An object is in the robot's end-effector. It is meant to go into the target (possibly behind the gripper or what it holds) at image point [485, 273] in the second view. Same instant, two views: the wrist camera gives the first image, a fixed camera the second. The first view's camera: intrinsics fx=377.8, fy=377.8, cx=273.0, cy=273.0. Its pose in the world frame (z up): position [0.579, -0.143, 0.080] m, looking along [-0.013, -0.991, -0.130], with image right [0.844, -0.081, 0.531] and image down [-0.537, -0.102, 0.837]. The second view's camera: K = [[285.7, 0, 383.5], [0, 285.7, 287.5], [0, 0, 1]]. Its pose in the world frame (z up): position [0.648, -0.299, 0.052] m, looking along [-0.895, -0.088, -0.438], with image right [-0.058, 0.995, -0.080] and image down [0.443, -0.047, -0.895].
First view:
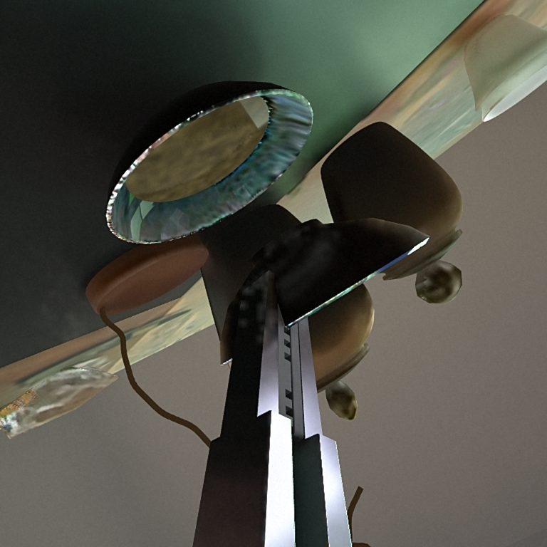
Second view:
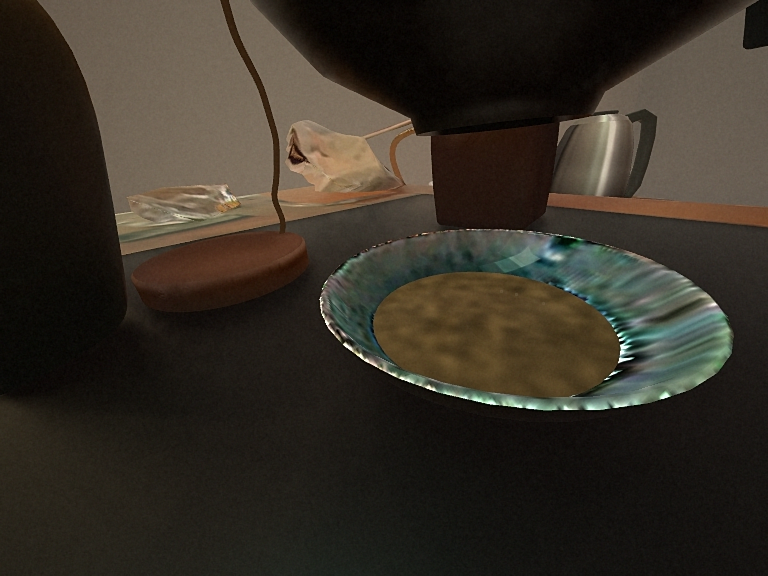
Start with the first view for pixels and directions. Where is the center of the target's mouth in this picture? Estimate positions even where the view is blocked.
(218, 180)
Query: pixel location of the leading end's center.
(284, 241)
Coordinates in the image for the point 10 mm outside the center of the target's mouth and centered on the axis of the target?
(231, 201)
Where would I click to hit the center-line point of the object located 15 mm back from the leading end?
(306, 275)
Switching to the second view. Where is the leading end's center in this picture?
(496, 127)
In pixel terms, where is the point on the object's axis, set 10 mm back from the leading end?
(500, 58)
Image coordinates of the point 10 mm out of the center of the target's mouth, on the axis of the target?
(489, 235)
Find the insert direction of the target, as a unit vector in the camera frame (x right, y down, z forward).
[0.08, 0.90, 0.44]
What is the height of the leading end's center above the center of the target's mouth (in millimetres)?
32.8
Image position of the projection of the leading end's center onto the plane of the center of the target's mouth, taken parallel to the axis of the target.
(483, 288)
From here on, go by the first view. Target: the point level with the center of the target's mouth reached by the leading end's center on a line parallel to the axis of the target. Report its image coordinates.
(239, 170)
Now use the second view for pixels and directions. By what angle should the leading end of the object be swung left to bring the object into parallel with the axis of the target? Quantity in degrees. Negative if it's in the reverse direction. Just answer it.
1
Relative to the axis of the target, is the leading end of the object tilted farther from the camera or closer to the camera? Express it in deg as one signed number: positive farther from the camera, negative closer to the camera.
-1
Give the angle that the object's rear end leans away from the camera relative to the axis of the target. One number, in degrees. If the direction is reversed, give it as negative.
1
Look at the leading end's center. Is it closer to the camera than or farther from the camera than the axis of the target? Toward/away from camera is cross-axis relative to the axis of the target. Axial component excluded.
Closer
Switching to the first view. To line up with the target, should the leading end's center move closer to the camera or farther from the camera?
Closer
